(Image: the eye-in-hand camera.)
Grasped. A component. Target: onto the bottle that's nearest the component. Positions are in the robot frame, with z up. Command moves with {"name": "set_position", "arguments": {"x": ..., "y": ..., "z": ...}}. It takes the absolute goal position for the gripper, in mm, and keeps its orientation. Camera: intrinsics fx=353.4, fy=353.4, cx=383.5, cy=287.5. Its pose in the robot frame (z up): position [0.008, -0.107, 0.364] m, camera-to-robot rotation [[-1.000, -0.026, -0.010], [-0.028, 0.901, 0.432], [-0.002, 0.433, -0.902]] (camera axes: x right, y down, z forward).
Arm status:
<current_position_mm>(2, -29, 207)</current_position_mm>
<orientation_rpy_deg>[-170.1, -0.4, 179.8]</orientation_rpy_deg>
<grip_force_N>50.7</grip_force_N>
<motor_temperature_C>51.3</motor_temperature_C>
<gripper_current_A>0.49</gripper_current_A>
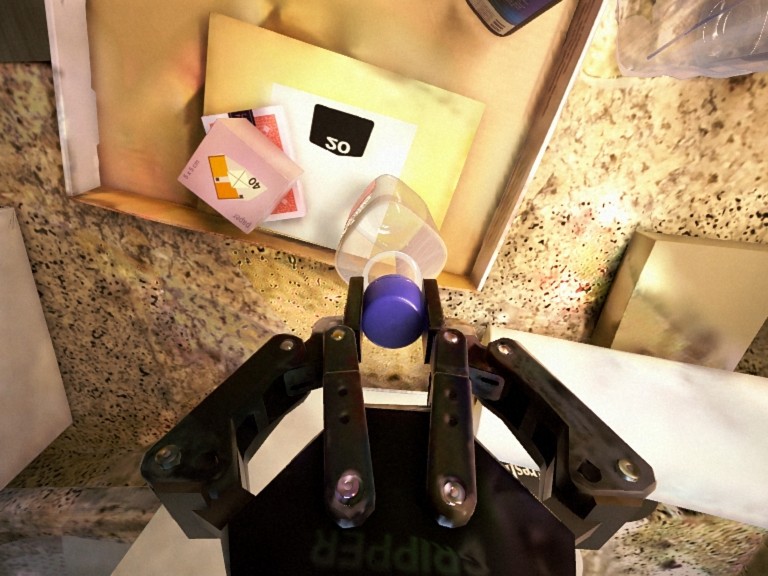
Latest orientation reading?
[-170.1, -0.4, 179.8]
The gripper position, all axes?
(2, -29, 207)
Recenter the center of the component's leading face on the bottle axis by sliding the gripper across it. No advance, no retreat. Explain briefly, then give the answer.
Now at (2, -29, 207)
Move by (0, 1, 0)
x: 2 + 0 = 2
y: -29 + 1 = -28
z: 207 + 0 = 207
So: {"name": "set_position", "arguments": {"x": 2, "y": -28, "z": 207}}
